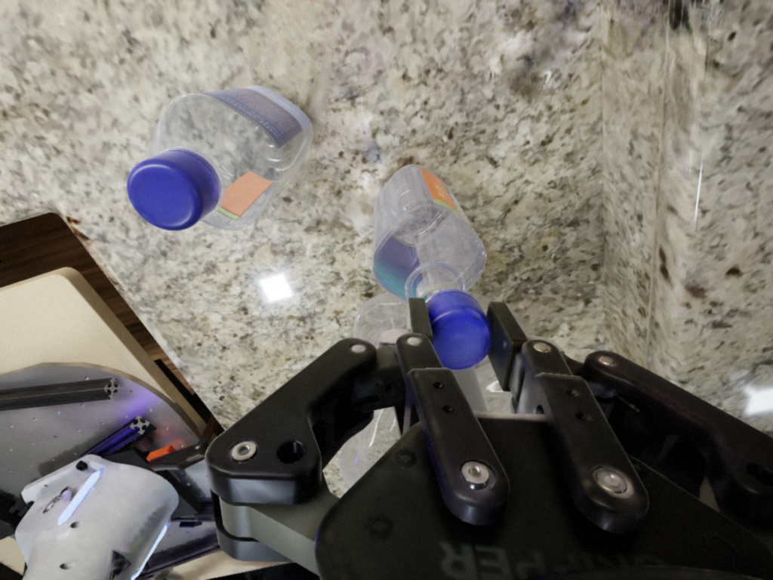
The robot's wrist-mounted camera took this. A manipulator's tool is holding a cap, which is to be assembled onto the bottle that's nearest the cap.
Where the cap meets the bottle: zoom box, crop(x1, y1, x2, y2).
crop(370, 250, 490, 370)
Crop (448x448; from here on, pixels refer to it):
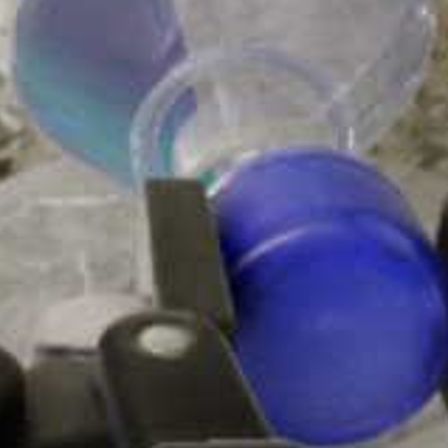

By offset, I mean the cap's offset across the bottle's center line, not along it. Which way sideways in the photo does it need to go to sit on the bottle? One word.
left

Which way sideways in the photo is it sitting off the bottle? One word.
right

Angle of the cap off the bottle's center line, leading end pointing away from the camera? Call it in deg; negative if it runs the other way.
+12

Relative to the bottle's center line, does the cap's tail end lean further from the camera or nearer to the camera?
Nearer
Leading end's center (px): (299, 261)
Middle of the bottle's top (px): (262, 217)
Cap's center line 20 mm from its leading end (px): (325, 328)
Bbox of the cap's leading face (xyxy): [178, 145, 420, 370]
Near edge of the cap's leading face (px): (268, 150)
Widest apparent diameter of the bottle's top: 190 px
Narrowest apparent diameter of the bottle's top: 156 px
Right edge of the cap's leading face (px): (418, 229)
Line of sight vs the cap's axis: 24 degrees
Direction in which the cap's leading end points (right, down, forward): [0.01, -0.30, 0.95]
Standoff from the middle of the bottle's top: 11.7 mm
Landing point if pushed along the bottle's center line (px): (285, 211)
